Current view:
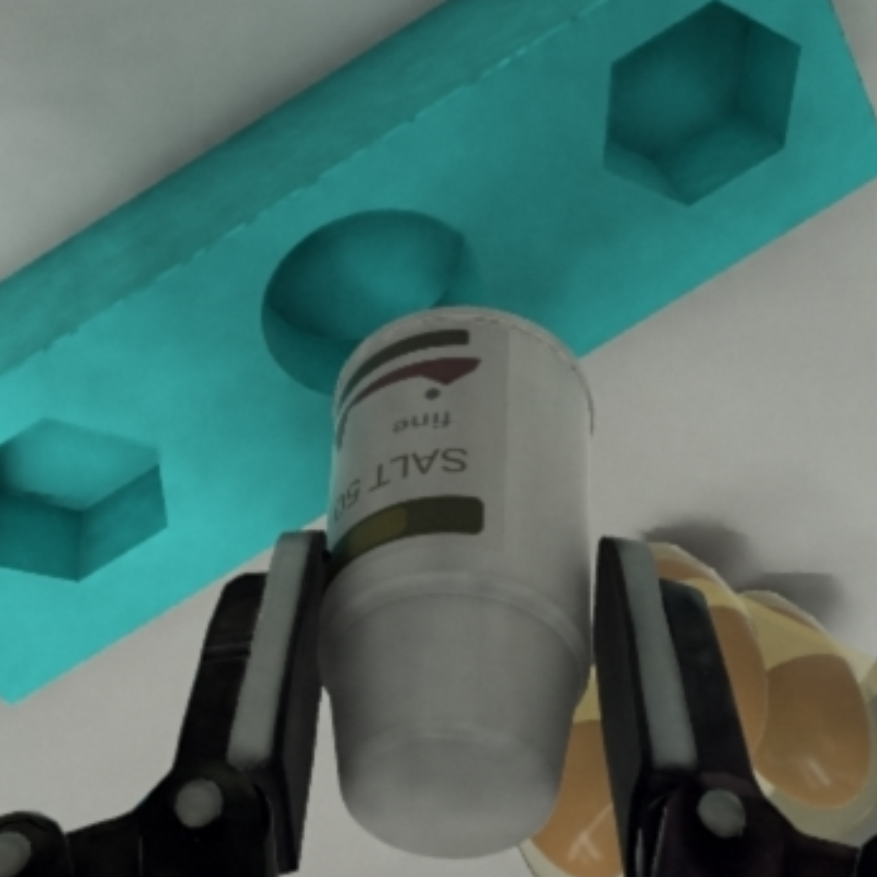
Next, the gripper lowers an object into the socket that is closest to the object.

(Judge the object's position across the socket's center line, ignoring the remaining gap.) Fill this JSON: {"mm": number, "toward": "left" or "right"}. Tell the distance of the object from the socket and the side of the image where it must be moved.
{"mm": 9.3, "toward": "left"}
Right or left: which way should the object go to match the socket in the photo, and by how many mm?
Left, 9.3 mm
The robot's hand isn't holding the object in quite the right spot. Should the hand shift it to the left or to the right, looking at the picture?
It should shift it to the left.
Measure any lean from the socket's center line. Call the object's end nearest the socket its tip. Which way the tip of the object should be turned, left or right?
It should be turned to the left.
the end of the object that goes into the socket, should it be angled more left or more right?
left
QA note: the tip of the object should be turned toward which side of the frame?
Left
